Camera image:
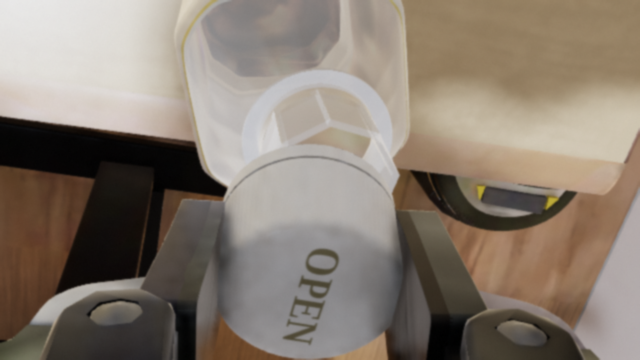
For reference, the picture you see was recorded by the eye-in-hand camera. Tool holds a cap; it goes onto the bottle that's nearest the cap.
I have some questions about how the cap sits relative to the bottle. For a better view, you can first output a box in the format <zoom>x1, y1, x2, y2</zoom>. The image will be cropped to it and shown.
<zoom>170, 0, 530, 360</zoom>
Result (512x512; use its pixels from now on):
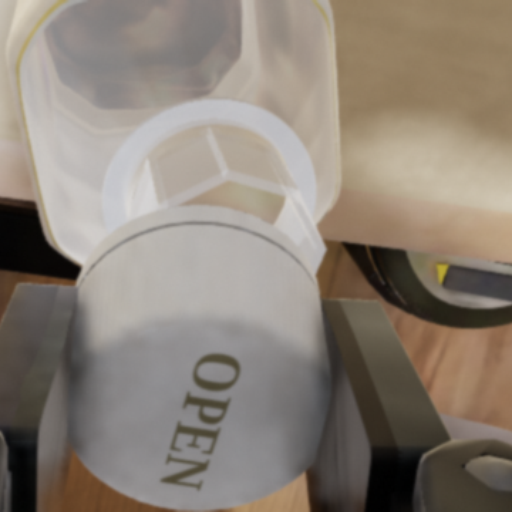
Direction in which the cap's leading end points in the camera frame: [-0.02, -0.55, 0.84]
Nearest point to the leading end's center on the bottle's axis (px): (240, 287)
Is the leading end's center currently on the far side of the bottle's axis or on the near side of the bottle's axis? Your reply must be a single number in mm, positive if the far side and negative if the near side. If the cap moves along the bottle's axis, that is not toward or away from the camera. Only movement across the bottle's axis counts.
+1
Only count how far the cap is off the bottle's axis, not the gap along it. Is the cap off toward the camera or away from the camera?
away from the camera
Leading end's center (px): (196, 309)
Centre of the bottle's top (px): (231, 260)
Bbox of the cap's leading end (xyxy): [73, 203, 319, 400]
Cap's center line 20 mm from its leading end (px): (198, 418)
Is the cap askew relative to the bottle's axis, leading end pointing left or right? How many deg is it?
Right, 8°
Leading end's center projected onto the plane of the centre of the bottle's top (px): (189, 280)
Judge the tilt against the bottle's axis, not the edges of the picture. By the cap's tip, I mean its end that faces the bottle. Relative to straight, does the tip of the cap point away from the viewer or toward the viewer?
toward
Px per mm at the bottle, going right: 7.5
